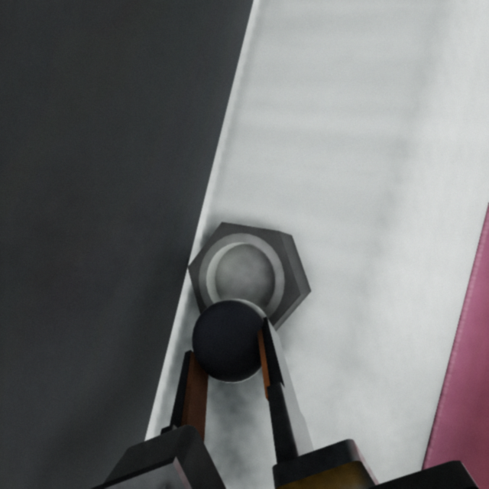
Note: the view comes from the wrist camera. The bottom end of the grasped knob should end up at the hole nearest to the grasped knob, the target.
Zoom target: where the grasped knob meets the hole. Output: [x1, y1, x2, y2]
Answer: [120, 200, 390, 470]
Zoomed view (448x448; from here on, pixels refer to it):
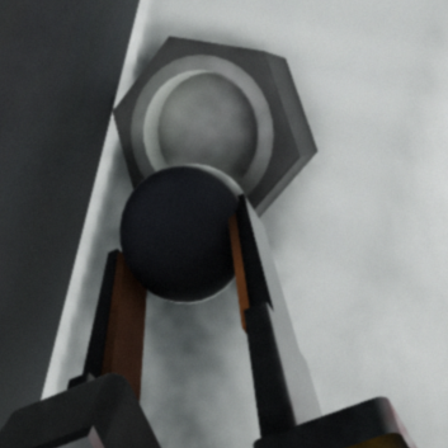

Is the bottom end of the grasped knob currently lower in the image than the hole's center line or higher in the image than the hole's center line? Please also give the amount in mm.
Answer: lower, 32.9 mm

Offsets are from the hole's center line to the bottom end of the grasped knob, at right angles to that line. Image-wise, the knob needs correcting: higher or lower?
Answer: Higher

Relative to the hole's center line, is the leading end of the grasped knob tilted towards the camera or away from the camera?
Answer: away

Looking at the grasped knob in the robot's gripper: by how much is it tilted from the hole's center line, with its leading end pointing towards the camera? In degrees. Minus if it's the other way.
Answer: -11

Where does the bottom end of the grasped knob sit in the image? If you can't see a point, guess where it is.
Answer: [194, 226]

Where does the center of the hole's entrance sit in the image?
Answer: [197, 132]

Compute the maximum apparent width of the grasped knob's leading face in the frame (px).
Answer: 128 px

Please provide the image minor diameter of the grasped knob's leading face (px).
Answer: 118 px

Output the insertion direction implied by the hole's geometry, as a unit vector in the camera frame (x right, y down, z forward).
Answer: [0.41, 0.06, 0.91]

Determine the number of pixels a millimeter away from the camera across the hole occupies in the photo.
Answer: 2.3

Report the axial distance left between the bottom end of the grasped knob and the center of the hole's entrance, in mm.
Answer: 17.4 mm

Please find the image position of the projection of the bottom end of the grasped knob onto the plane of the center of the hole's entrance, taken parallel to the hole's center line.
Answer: [213, 217]

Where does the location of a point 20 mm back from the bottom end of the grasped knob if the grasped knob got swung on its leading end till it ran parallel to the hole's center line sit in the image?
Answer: [168, 238]
